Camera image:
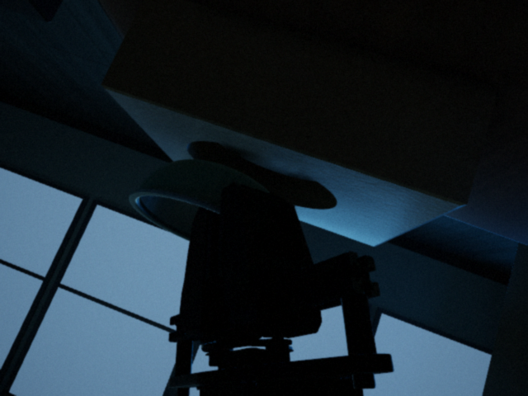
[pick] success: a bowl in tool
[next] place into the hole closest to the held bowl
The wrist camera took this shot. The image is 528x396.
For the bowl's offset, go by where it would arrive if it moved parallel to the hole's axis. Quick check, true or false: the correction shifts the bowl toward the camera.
True
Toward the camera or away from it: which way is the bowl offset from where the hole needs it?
Away
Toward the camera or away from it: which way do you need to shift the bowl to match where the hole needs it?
Toward
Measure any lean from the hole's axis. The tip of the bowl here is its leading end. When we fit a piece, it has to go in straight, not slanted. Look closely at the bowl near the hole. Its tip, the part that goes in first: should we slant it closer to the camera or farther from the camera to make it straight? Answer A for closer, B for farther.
A
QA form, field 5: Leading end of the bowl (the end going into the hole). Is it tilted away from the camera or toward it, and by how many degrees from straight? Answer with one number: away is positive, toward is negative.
10°
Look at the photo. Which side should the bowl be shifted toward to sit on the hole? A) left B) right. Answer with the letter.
B
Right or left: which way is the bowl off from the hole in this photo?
It's off to the left.
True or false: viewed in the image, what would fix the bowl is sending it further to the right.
True
